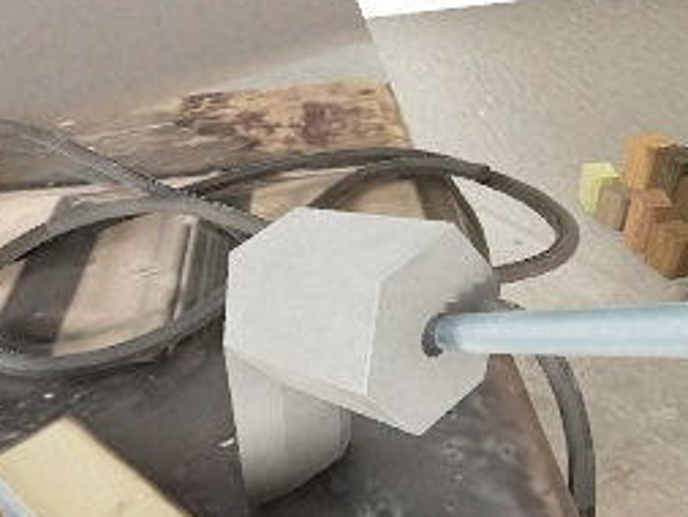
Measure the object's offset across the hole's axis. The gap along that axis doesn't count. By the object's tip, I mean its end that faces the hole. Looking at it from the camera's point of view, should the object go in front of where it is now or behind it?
behind
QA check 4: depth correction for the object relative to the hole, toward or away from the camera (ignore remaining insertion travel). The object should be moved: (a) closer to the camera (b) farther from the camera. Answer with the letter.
b
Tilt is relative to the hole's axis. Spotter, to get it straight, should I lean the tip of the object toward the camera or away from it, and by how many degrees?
Toward the camera, 13°
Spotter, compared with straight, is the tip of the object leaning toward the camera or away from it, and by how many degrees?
Away from the camera, 13°
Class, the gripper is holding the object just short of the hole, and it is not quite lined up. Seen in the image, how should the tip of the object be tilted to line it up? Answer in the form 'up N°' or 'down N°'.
up 10°
